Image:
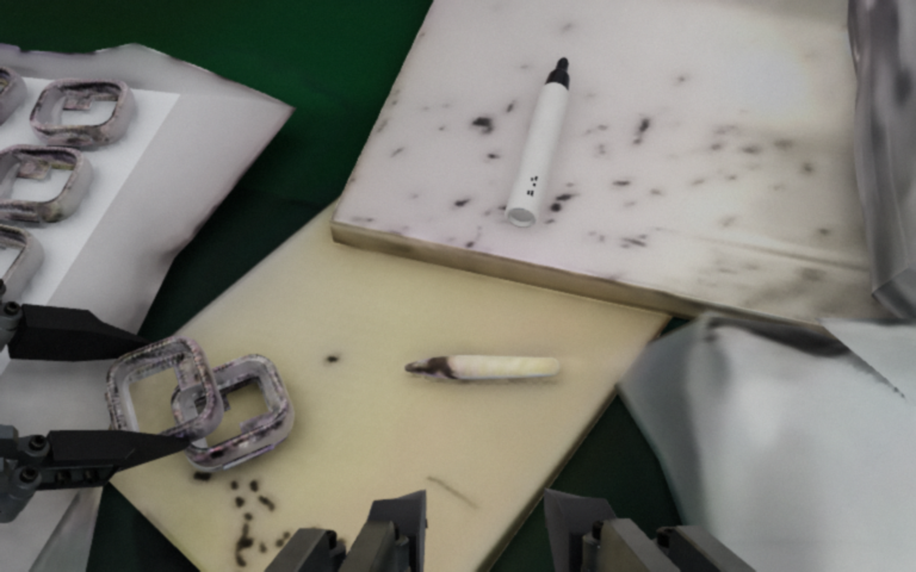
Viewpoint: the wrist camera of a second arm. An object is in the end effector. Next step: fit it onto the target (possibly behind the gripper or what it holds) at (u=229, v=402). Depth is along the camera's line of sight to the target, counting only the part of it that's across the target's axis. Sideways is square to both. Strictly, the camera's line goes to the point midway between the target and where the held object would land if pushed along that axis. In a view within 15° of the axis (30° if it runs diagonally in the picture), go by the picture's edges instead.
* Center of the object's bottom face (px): x=168, y=399
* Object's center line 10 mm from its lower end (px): x=161, y=389
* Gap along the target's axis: 1.4 mm
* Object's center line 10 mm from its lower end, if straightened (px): x=161, y=389
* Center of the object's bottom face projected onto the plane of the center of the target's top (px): x=169, y=401
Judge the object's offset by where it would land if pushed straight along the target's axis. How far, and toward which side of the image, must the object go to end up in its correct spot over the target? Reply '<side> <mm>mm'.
right 20.7mm
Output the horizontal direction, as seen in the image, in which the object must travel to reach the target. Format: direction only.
right
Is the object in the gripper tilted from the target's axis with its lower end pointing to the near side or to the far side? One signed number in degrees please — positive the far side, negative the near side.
0
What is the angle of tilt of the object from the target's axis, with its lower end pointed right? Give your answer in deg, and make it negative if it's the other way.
+1
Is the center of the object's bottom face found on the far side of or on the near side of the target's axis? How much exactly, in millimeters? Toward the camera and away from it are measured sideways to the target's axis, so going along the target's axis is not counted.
Far side, 16.5 mm
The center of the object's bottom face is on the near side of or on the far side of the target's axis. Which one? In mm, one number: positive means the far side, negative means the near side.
+16.5
